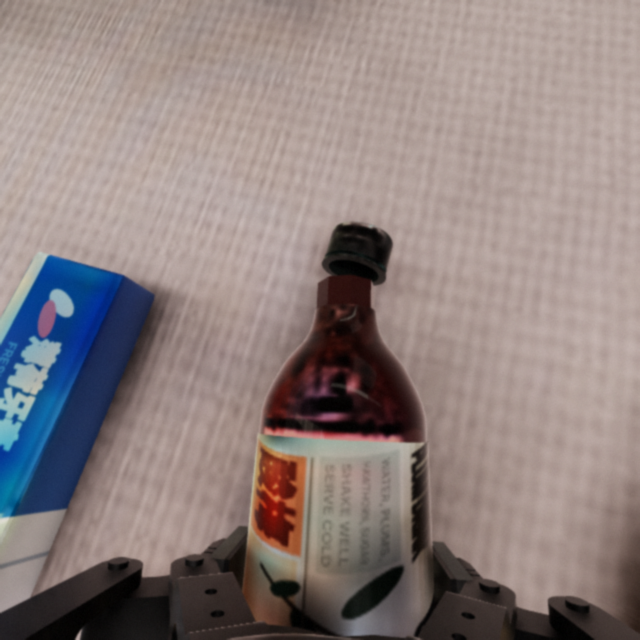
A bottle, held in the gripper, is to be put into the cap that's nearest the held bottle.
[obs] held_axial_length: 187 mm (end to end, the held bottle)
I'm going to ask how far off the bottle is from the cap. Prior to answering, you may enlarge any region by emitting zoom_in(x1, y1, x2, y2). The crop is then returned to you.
zoom_in(130, 230, 450, 550)
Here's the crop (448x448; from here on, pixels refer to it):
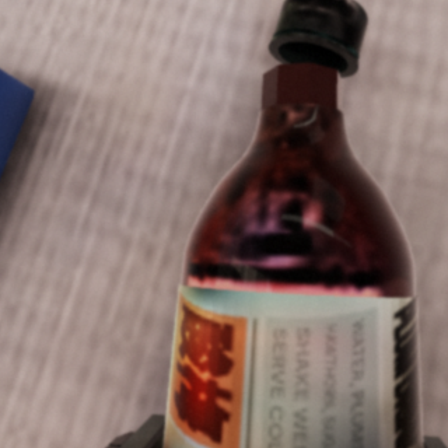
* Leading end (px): (302, 77)
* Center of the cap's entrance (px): (312, 58)
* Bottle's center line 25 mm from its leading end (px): (300, 158)
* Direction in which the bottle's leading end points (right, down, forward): [0.05, -0.96, 0.27]
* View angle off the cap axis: 68 deg
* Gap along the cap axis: 10.1 mm
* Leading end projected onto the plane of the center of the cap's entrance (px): (311, 47)
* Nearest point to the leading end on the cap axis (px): (304, 87)
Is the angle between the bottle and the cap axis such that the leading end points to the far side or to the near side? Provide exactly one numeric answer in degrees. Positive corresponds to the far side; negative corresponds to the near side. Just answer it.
+2
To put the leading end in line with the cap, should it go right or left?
Right
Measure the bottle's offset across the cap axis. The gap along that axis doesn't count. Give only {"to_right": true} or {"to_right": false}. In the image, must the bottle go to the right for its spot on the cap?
{"to_right": true}
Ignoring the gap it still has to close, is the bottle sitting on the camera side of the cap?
Yes
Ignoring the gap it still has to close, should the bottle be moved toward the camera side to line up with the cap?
No
